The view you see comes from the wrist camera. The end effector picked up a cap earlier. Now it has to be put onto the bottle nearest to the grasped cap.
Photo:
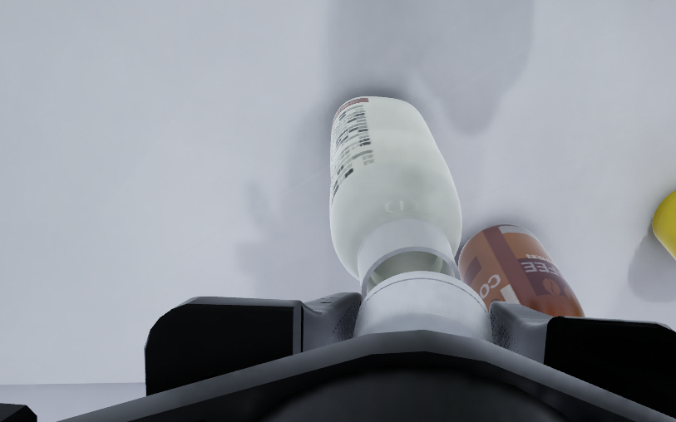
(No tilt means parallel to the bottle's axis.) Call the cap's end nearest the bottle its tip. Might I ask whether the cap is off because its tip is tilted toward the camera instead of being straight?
No
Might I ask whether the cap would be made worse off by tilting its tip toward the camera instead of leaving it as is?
No
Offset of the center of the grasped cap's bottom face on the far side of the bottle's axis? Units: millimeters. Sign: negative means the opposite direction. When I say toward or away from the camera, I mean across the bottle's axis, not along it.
-2.6
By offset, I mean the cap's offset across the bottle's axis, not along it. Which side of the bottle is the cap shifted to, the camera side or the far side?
The camera side, 2.6 mm.
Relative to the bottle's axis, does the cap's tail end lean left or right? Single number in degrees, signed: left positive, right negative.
10.5
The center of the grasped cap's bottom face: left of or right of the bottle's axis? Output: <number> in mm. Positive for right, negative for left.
0.8
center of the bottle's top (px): [411, 288]
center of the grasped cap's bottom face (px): [423, 328]
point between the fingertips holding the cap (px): [423, 333]
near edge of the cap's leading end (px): [411, 271]
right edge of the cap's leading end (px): [490, 320]
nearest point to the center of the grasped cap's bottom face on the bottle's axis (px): [422, 335]
